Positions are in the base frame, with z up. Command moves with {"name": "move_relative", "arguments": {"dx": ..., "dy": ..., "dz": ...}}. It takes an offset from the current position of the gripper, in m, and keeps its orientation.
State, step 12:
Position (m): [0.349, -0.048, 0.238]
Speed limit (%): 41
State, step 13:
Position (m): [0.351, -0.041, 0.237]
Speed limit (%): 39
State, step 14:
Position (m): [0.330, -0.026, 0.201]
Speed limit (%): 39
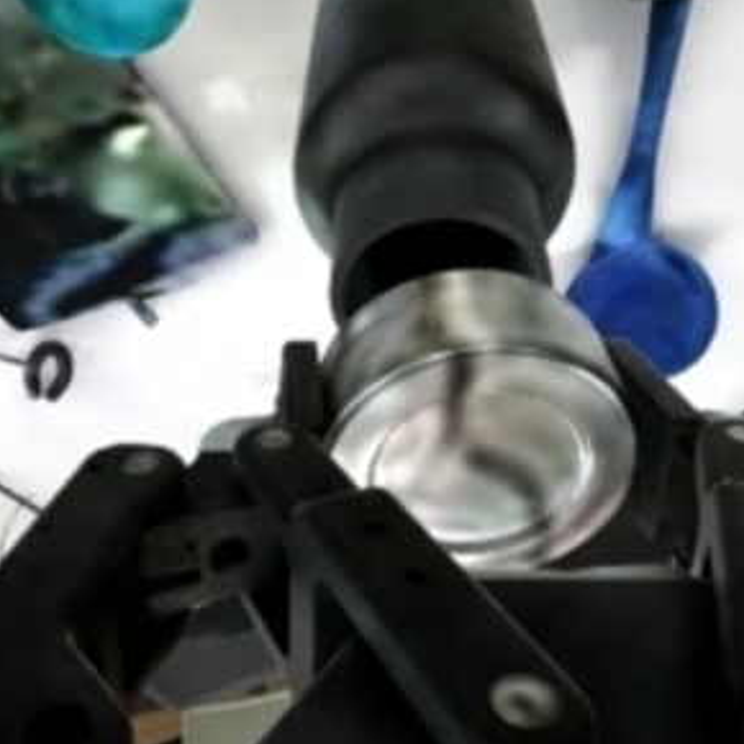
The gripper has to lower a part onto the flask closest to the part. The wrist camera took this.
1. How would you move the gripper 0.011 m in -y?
{"name": "move_relative", "arguments": {"dx": 0.000, "dy": -0.011, "dz": 0.000}}
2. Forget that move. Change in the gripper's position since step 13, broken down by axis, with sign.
[-0.021, 0.015, -0.036]
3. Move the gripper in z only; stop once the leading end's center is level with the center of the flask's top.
{"name": "move_relative", "arguments": {"dx": 0.000, "dy": 0.000, "dz": -0.027}}
